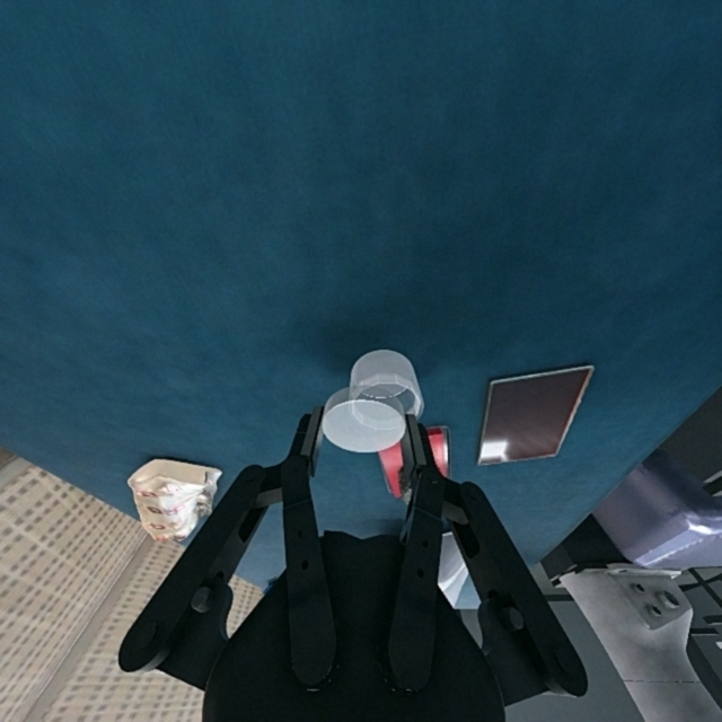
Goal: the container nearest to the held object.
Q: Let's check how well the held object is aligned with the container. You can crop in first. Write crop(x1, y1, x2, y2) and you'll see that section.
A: crop(280, 310, 480, 510)
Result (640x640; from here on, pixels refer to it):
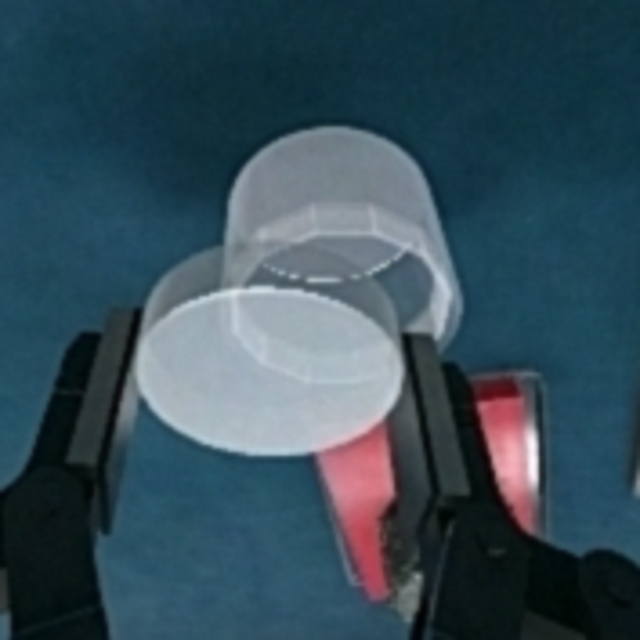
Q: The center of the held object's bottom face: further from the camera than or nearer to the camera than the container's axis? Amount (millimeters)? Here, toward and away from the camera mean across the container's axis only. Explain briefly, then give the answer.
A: Leading end at (269, 333), container at (339, 313)
Gap along the axis ≈ 3.1 mm
Pushed straight on, it lands at (269, 322)
Its miss has a component of 6.7 px further from the camera
Scale that way ≈ 3.2 px/mm
Offset = 6.7 / 3.2 = 2.1 mm
Answer: further, 2.1 mm
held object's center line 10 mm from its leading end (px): (268, 372)
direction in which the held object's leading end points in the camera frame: [0.04, -0.59, 0.81]
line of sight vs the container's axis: 47 degrees
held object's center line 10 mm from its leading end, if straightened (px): (269, 372)
